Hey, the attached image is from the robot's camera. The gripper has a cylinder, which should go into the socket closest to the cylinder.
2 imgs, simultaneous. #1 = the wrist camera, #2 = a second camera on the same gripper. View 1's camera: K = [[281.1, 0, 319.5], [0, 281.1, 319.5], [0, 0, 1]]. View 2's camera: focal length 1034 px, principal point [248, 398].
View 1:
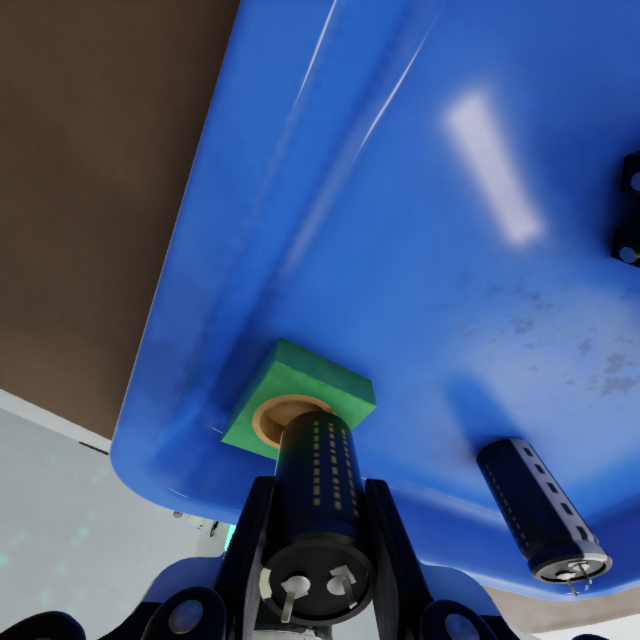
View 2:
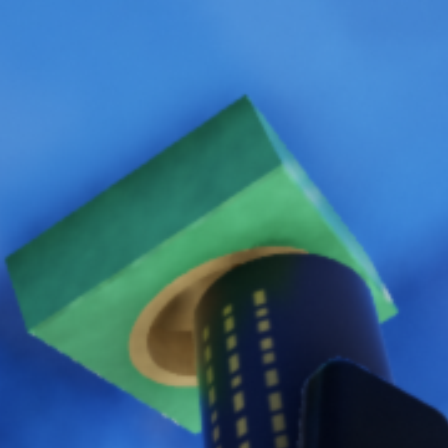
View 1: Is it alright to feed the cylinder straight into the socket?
No. Tilt the cylinder's back end 17 degrees away from the camera, pivoting on its leading end. Shift the cylinder 9.4 mm left and 1.5 mm toward the camera. Then push it straight in.

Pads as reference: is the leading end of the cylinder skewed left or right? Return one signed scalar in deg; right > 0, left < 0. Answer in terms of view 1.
-1
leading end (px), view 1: [317, 441]
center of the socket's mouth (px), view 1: [295, 425]
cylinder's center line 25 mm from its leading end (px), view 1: [317, 491]
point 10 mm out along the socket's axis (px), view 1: [294, 446]
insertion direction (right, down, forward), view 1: [-0.01, -0.52, 0.85]
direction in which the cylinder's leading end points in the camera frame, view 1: [-0.02, -0.24, 0.97]
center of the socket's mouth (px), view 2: [233, 321]
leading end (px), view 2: [283, 317]
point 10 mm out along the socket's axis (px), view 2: [253, 367]
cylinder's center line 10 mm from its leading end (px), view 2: [290, 361]
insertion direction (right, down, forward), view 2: [-0.35, -0.81, 0.48]
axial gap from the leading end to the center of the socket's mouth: 6.7 mm
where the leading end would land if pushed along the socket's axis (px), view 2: [268, 287]
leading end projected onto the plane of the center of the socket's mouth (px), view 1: [317, 428]
